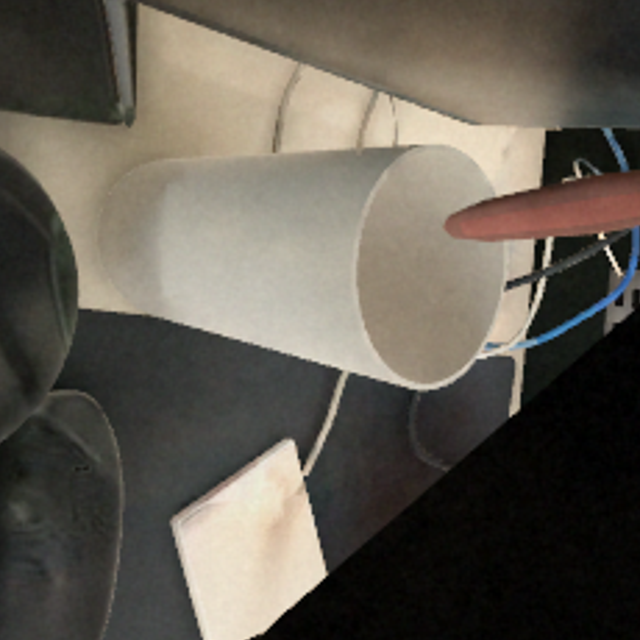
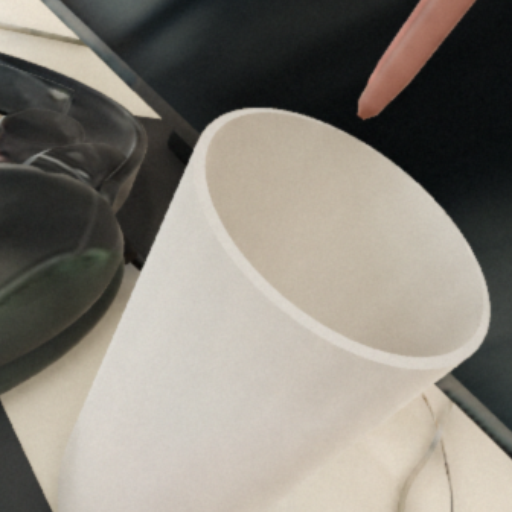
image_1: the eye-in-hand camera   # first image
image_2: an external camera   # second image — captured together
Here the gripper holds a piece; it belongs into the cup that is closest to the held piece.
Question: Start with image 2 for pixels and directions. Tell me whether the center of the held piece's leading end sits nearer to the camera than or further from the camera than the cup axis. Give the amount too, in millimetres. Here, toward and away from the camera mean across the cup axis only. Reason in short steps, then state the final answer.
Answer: Image 2: leading end at (360, 116), cup at (359, 204)
Image 1: leading end at (445, 227), cup at (439, 268)
Let g be the gap along the axis, d the offset away from image 2's camera, and s the offset to the right in image 2
s ≈ -12.1 mm
In image 2 it looks 17.9 mm out along the axis: 0.88 g + 0.47 d + 0.04 s = 17.9
In image 1 it looks -11.3 mm across the axis (down is positive): -0.97 d - 0.26 s = -11.3
Solving: g = 12.9 mm, d = 14.9 mm
So: further, 14.9 mm
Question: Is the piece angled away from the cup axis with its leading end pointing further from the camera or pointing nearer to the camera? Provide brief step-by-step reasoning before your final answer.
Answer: If it were straight, the piece would be seen about 74° from end-on
It's seen about 83° from end-on
Its back end leans 83 - 74 = 9° further from the camera, so its leading end points nearer to the camera
So: nearer
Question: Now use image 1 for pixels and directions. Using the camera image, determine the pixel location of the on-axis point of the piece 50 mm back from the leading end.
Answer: (612, 201)
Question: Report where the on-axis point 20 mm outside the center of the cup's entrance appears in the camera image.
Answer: (493, 273)
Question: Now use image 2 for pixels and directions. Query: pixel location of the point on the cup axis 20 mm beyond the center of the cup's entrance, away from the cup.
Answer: (410, 136)
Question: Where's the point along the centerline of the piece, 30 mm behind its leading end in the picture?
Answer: (435, 15)
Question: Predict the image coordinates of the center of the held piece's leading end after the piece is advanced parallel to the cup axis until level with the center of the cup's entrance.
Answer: (335, 155)
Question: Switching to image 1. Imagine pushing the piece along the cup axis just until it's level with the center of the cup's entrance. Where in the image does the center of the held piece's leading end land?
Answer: (409, 225)
